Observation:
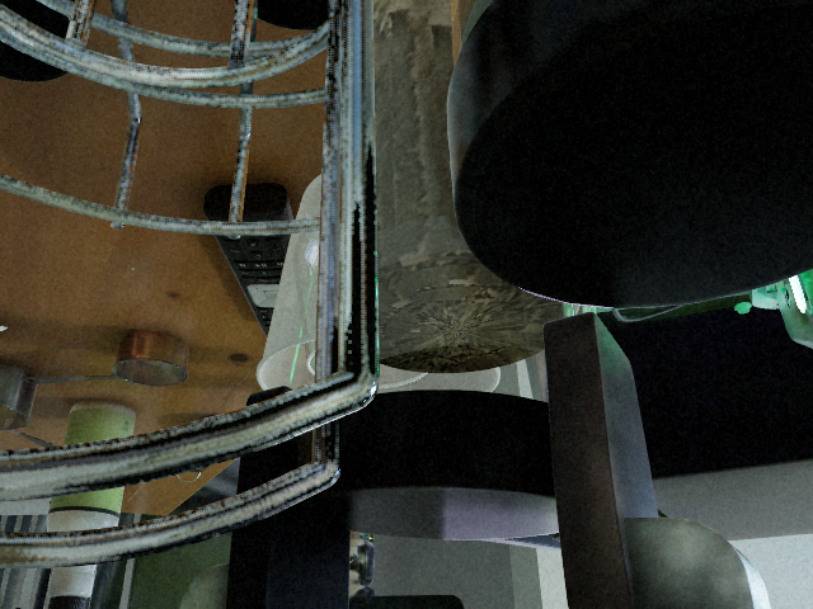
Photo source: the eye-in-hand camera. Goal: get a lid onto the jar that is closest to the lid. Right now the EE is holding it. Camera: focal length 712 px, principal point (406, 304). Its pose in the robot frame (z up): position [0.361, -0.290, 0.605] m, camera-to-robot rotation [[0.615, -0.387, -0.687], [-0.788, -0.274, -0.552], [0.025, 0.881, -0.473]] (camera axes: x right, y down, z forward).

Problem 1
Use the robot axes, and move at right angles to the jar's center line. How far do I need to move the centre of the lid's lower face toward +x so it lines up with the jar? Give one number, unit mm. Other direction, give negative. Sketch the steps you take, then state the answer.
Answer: Move to the right ≈ 2.7 mm, along [0.67, -0.74, 0.00]
Move further from the camera ≈ -1.7 mm, along [-0.74, -0.67, 0.00]
x: 2.7 × 0.67 + -1.7 × -0.74 = 3.1 mm
=> 3.1
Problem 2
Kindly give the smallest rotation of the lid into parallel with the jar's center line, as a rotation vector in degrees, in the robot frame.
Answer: [1, 3, 0]
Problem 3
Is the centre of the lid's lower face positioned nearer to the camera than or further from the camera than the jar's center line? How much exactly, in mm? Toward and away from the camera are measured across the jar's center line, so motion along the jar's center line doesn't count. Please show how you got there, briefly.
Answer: Leading end at (444, 437), jar at (455, 330)
Gap along the axis ≈ 17.7 mm
Pushed straight on, it lands at (439, 335)
Its miss has a component of 4.5 px further from the camera
Scale that way ≈ 2.59 px/mm
Offset = 4.5 / 2.59 = 1.7 mm
=> 1.7 mm further
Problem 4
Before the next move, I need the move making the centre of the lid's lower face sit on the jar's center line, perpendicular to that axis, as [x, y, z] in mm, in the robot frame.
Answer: [3.1, -0.8, 0.0]
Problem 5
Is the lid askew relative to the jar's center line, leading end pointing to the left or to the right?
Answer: right
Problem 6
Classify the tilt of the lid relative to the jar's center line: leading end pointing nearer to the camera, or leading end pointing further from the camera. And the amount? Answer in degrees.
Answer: 2° nearer
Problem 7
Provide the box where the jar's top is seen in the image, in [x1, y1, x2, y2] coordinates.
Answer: [343, 273, 568, 373]
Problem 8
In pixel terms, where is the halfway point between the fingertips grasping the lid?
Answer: (428, 367)
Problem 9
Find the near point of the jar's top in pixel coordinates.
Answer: (453, 273)
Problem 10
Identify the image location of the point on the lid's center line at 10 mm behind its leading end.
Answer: (444, 501)
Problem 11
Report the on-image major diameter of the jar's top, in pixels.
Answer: 225
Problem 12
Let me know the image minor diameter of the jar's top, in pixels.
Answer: 99
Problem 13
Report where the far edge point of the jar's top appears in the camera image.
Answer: (456, 373)
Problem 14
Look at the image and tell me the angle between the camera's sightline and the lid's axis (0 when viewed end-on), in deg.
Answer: 74
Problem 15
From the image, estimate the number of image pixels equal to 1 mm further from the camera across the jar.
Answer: 2.6
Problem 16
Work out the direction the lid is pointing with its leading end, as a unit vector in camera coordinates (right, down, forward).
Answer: [0.03, -0.90, 0.44]
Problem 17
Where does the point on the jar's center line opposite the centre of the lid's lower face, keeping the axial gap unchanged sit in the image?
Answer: (461, 432)
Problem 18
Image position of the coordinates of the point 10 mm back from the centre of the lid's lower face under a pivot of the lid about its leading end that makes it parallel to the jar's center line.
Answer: (448, 501)
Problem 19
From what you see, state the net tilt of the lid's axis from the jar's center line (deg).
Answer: 4
